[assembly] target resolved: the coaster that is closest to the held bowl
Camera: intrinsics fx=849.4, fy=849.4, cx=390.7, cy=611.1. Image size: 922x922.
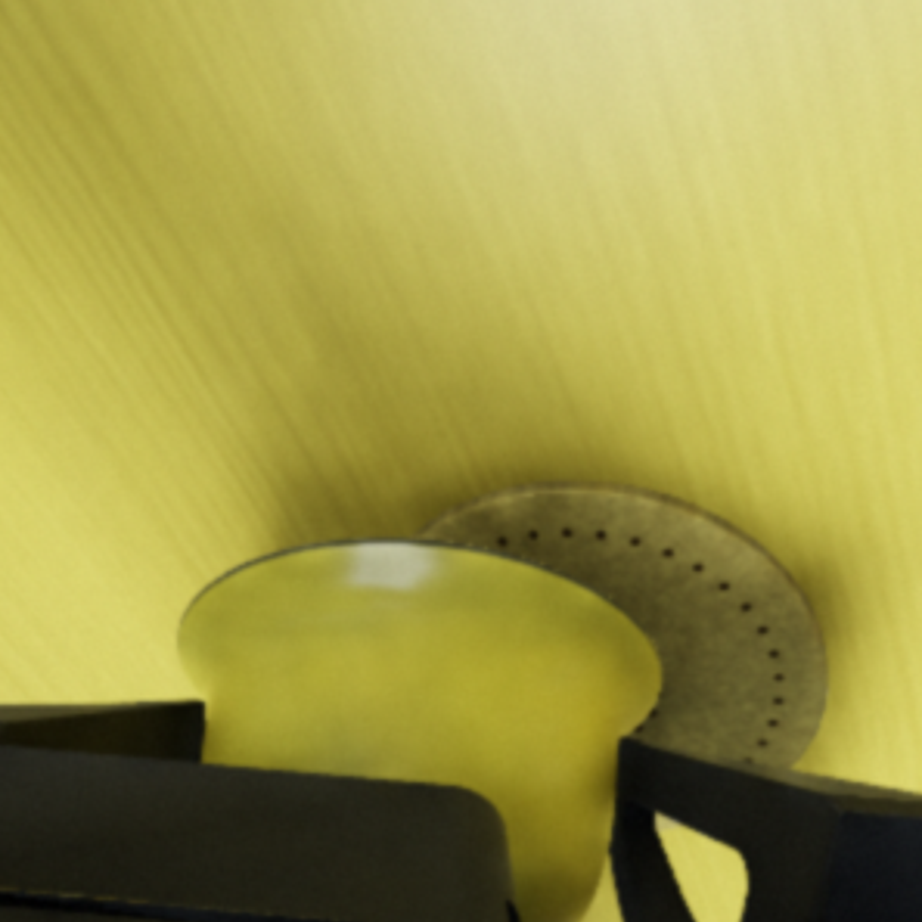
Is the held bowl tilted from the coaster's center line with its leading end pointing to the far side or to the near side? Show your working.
Leading end at (415, 678)
10 mm back along its center line: (411, 726)
If it were straight, that would be at (401, 715)
The difference has a component of 10.8 px to the far side
At about 3.65 px/mm, that's 10.8 / 3.65 = 3.0 mm
Its back end leans asin(3.0 / 10) = 17° that way, so its leading end points to the near side
Answer: Near side

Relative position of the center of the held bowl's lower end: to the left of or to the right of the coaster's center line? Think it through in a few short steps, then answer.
Leading end at (415, 678), coaster at (576, 690)
Gap along the axis ≈ 18.0 mm
Pushed straight on, it lands at (436, 620)
Its miss has a component of 152.6 px left
Scale that way ≈ 4.83 px/mm
Offset = 152.6 / 4.83 = 31.6 mm
Answer: Left

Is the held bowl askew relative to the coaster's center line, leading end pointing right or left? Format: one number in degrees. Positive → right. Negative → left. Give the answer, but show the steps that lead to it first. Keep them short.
Leading end at (415, 678)
10 mm back along its center line: (411, 726)
If it were straight, that would be at (401, 715)
The difference has a component of 10.7 px right
At about 5.38 px/mm, that's 10.7 / 5.38 = 2.0 mm
Its back end leans asin(2.0 / 10) = 12° that way, so its leading end points left
Answer: -12

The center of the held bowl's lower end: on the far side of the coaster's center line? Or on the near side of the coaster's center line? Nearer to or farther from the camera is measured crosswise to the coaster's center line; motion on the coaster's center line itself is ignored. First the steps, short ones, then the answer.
Leading end at (415, 678), coaster at (576, 690)
Gap along the axis ≈ 18.0 mm
Pushed straight on, it lands at (436, 620)
Its miss has a component of 32.7 px to the near side
Scale that way ≈ 3.54 px/mm
Offset = 32.7 / 3.54 = 9.2 mm
Answer: Near side

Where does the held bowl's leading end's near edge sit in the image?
(444, 537)

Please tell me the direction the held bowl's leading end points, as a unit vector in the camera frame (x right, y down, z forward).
[0.08, -0.84, 0.53]

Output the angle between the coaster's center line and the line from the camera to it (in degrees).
44°
